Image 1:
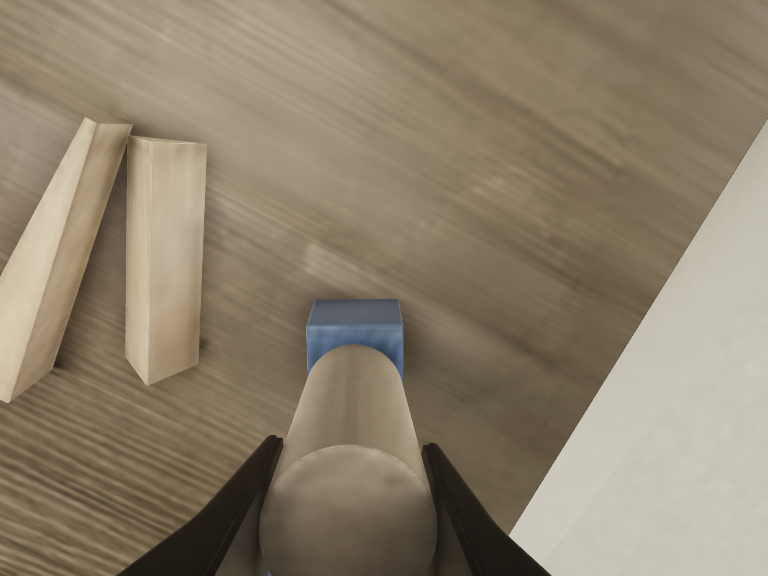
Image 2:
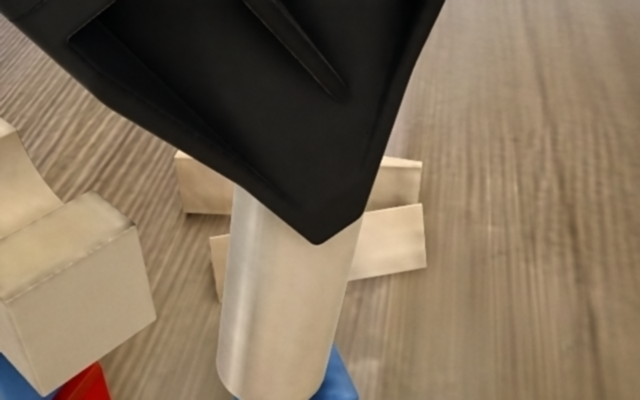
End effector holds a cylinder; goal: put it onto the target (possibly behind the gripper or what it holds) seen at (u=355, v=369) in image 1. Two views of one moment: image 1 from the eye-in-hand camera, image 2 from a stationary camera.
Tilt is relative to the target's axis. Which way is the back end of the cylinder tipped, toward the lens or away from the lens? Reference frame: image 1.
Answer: Toward the lens
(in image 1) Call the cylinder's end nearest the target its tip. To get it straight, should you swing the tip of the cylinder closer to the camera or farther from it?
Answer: closer
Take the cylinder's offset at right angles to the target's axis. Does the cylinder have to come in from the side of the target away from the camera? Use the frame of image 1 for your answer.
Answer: Yes
